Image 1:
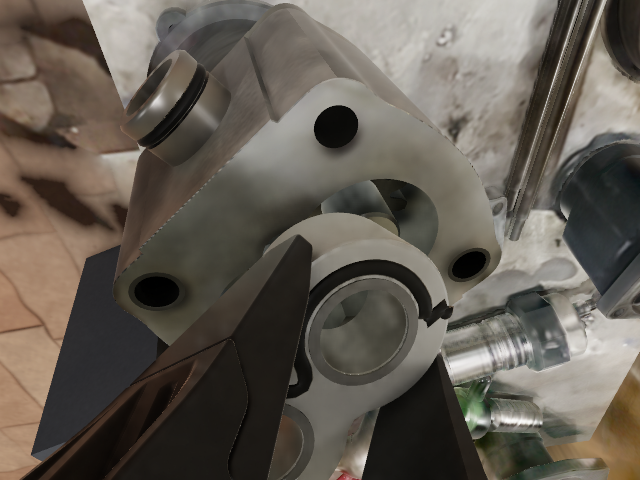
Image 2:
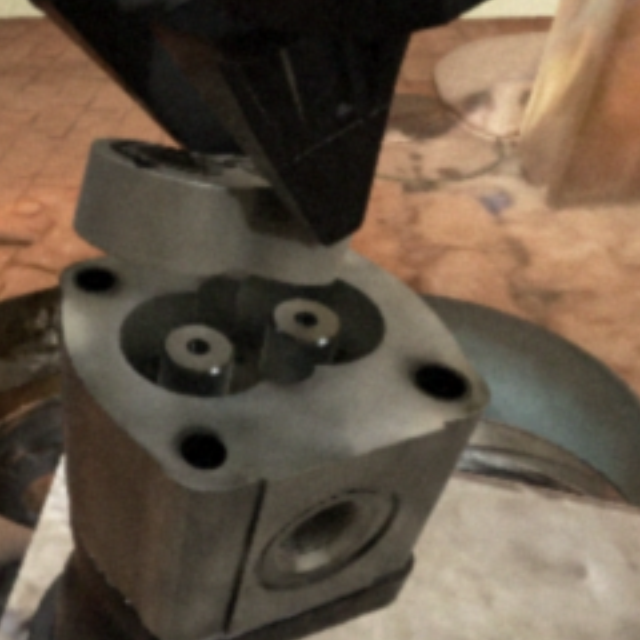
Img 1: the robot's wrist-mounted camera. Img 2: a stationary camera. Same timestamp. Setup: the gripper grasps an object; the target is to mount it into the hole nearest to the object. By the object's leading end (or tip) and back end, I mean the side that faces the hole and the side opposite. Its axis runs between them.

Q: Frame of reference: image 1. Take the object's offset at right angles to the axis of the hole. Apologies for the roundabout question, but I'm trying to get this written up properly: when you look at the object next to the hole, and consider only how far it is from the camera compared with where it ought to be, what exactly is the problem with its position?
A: It's too close to the camera
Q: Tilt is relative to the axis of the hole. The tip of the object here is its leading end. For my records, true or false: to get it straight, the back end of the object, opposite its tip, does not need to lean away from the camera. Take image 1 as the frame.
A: False
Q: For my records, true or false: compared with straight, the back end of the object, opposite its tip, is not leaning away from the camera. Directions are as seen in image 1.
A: True
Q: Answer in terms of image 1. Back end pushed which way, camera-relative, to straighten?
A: Away from the camera.
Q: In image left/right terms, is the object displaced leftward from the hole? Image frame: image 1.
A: Yes
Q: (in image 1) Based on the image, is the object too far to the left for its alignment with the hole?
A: Yes
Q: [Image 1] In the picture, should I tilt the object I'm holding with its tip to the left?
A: No
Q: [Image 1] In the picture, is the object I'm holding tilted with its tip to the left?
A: Yes
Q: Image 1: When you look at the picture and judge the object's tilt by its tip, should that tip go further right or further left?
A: The tip should go further right.
